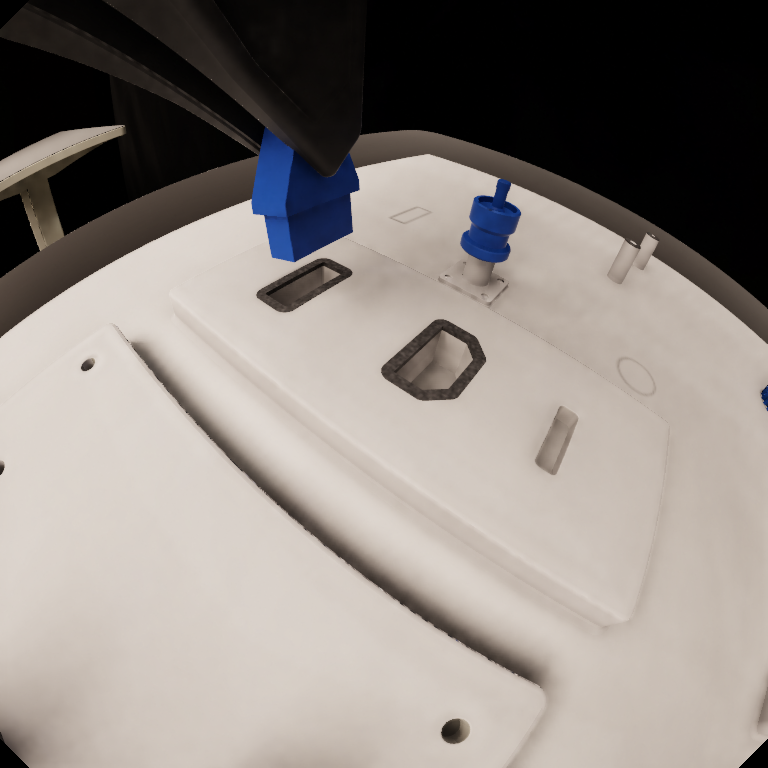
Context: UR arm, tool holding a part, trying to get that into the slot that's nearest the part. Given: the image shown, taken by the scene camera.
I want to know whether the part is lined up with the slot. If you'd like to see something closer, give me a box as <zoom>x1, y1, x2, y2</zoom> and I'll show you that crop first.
<zoom>140, 110, 400, 370</zoom>
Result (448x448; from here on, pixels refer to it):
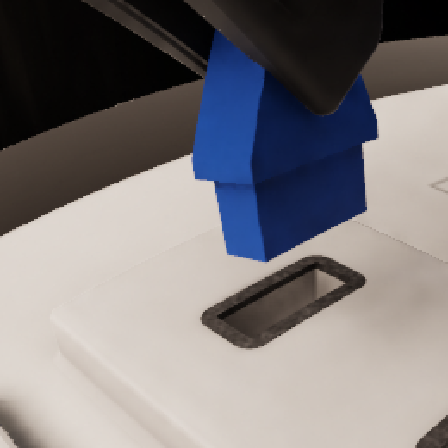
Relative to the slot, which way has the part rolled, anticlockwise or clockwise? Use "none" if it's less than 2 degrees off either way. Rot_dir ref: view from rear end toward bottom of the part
anticlockwise
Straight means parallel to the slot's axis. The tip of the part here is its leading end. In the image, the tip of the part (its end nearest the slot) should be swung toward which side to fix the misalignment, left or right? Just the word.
left
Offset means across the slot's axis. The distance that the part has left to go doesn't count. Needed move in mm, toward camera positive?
-4 mm
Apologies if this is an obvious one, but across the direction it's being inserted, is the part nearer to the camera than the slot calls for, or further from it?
nearer
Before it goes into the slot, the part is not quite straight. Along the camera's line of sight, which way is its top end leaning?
Away from the camera
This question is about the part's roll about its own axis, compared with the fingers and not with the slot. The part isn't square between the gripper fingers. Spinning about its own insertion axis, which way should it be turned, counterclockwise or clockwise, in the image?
clockwise
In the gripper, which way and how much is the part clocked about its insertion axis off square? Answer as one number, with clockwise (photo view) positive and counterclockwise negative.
-7°
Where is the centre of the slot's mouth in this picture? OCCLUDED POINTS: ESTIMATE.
(285, 296)
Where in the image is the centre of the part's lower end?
(300, 230)
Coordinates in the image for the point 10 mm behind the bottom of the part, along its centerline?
(290, 151)
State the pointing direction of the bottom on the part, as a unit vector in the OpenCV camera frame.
[0.03, 0.73, 0.68]
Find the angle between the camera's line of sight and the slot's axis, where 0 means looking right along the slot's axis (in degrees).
56
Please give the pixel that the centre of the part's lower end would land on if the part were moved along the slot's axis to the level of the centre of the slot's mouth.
(300, 312)
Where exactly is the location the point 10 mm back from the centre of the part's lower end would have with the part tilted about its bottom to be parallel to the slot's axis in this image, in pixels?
(301, 154)
